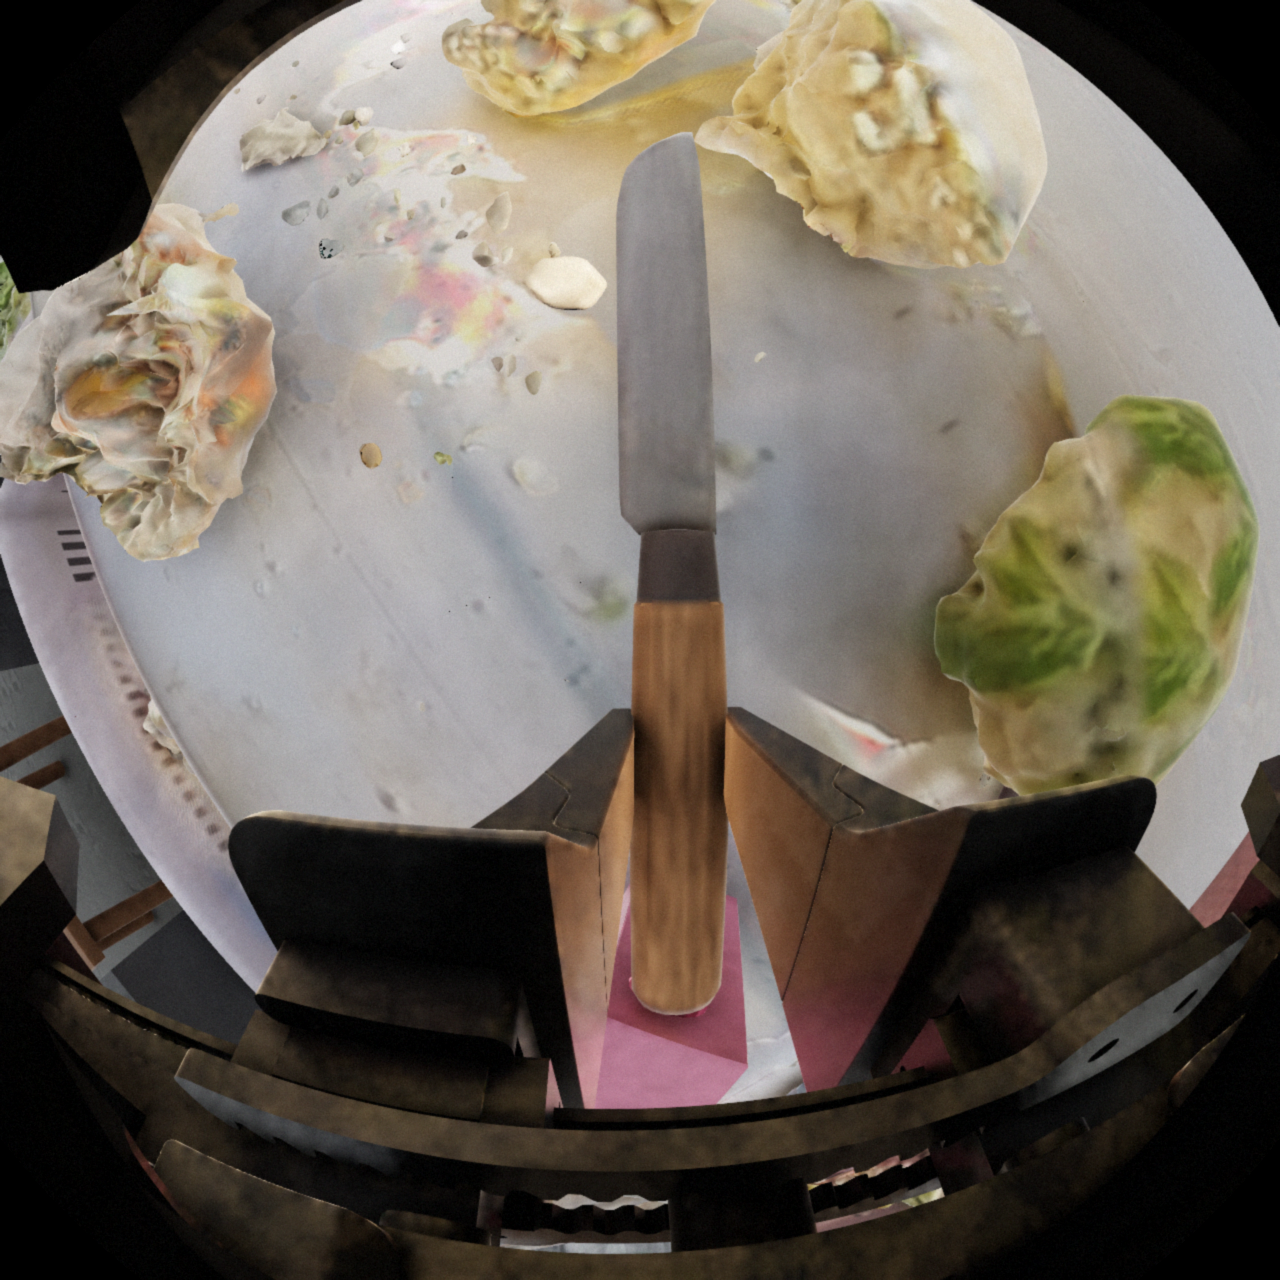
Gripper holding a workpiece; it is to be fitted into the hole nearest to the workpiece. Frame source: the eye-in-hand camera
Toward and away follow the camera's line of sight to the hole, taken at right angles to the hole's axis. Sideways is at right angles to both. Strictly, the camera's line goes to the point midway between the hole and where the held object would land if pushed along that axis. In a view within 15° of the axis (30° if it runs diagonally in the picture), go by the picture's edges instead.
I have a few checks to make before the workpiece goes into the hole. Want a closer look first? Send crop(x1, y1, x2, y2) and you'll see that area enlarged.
crop(530, 750, 990, 1210)
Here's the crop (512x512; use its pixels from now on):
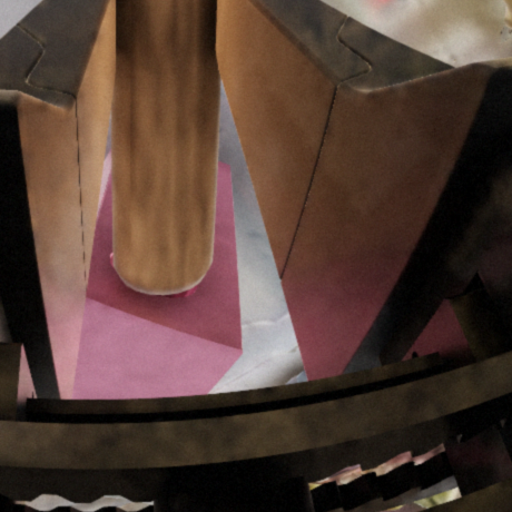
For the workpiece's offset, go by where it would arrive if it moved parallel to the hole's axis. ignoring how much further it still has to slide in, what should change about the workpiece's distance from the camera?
make it farther
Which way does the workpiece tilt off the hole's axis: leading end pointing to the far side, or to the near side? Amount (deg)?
far side, 13°
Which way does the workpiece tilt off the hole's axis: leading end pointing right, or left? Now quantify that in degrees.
right, 21°
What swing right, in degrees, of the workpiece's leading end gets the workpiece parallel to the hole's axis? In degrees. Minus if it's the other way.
-21
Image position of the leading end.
(162, 277)
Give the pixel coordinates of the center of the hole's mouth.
(154, 271)
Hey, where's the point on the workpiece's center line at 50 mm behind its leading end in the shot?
(164, 86)
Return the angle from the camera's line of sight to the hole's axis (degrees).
53°
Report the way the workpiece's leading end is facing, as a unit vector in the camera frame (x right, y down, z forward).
[0.02, 0.99, 0.15]
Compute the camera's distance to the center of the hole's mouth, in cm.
15.4 cm
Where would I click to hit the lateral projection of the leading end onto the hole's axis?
(163, 258)
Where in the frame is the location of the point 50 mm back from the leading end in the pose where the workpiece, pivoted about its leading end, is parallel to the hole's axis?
(271, 96)
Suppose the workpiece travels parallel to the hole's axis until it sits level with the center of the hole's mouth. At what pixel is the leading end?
(153, 290)
